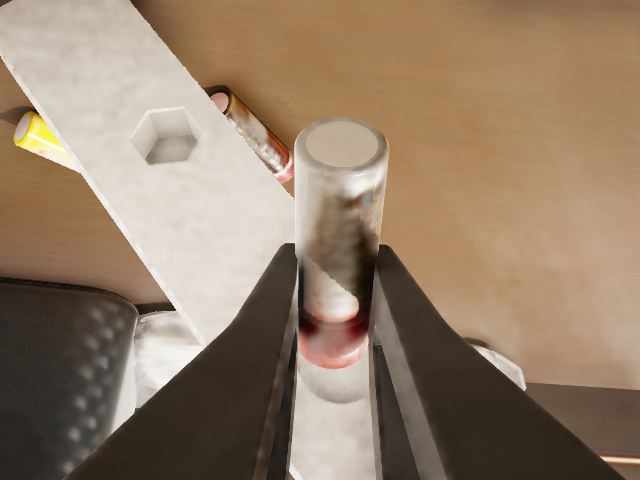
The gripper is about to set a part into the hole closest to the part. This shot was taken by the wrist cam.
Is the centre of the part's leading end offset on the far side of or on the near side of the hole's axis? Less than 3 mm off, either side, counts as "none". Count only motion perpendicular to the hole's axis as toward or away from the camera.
none
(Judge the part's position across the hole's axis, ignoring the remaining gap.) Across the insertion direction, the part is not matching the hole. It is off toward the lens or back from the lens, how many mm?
Toward the lens, 1.6 mm.
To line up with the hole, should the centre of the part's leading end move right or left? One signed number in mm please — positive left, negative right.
-2.0
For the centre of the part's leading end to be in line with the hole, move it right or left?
Right
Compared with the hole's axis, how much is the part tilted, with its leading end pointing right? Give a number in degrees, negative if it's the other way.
-1
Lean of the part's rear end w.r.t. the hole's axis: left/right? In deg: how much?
Right, 1°
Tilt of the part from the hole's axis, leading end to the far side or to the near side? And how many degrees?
Near side, 19°
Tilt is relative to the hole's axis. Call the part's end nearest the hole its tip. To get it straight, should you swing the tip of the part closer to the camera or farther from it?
farther
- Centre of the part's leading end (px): [331, 343]
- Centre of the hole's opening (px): [340, 360]
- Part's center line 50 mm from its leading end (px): [342, 144]
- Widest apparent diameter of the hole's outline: 87 px
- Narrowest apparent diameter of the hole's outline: 84 px
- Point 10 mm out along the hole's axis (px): [341, 346]
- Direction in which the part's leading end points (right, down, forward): [-0.02, 0.69, 0.72]
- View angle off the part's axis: 36°
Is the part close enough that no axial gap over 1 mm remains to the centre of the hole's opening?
No
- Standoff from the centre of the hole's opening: 17.1 mm
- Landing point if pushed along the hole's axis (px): [331, 366]
